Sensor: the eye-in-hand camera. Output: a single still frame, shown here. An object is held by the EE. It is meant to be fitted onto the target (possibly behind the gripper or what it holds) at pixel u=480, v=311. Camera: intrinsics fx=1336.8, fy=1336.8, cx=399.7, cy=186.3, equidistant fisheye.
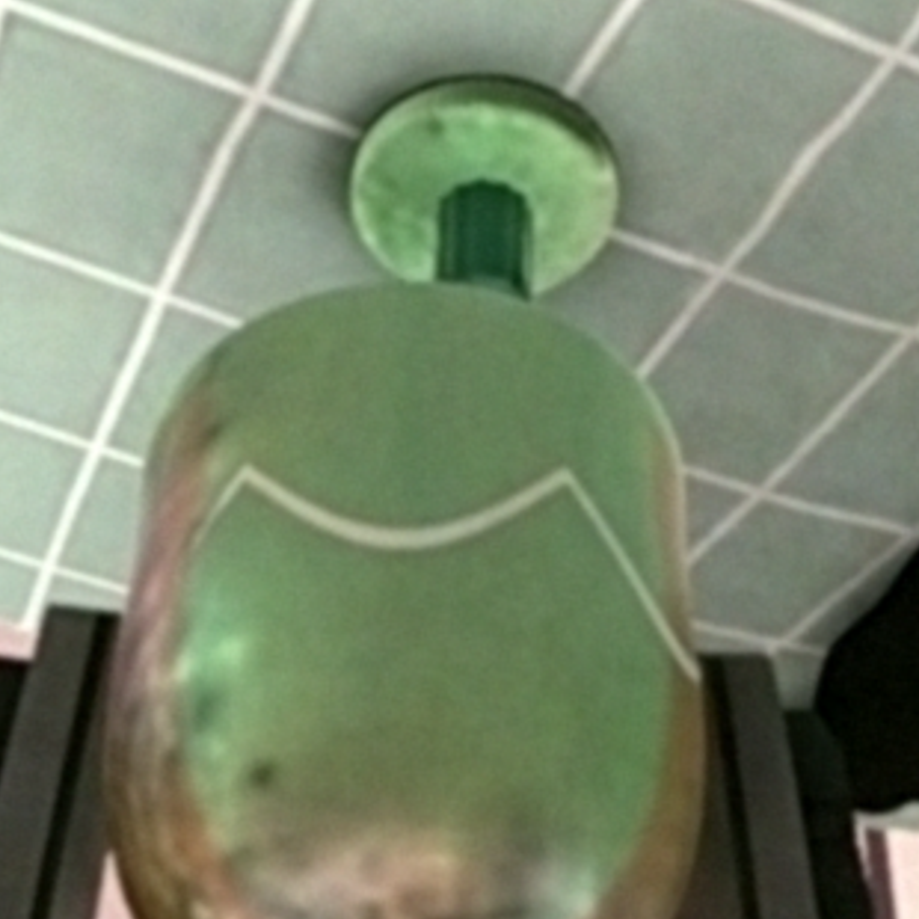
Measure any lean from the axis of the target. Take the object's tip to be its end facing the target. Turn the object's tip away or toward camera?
toward
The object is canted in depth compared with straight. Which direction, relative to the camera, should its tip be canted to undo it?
Toward the camera
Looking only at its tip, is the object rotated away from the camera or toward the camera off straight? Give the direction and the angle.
Away from the camera, 13°
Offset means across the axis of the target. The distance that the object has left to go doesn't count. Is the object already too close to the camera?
Yes
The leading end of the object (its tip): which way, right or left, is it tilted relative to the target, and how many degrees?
Left, 2°
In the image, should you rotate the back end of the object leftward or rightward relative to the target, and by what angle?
Leftward, 2°
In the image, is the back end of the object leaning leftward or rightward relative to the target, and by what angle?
Rightward, 2°
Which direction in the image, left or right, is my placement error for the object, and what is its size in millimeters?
Left, 7.1 mm
